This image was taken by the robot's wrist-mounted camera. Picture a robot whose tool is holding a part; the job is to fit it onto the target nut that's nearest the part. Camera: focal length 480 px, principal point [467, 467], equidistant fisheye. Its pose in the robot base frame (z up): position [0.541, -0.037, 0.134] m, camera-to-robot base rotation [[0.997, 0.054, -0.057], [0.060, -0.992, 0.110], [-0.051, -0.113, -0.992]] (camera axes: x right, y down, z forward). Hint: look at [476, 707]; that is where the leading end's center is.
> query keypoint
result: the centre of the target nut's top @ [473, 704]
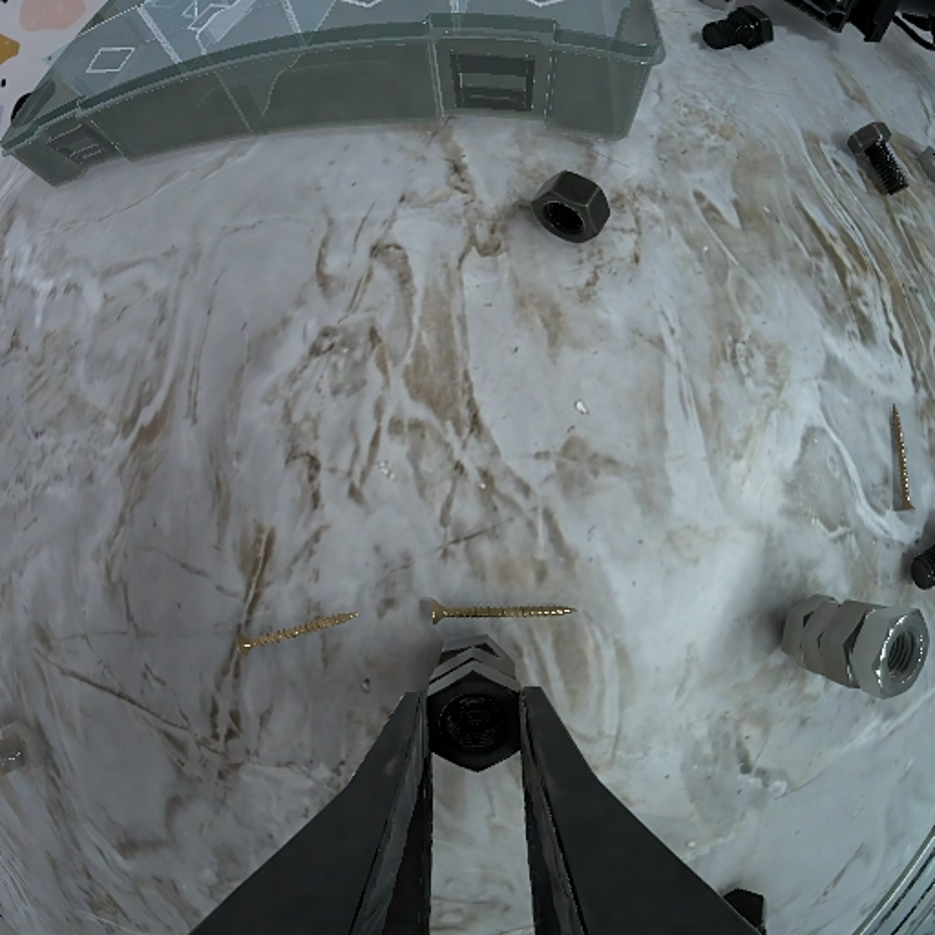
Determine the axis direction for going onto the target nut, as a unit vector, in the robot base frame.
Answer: [0.00, 0.00, -1.00]
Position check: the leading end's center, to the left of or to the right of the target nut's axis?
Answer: right
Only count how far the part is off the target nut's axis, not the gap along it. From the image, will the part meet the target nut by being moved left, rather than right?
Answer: Yes
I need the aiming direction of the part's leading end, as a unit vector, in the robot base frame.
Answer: [-0.01, -0.06, -1.00]
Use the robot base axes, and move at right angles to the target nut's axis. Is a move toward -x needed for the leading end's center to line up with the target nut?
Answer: yes
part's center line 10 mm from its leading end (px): [475, 722]
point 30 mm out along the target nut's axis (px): [467, 763]
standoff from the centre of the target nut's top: 2.5 mm
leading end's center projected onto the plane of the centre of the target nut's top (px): [476, 703]
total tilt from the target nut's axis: 4°
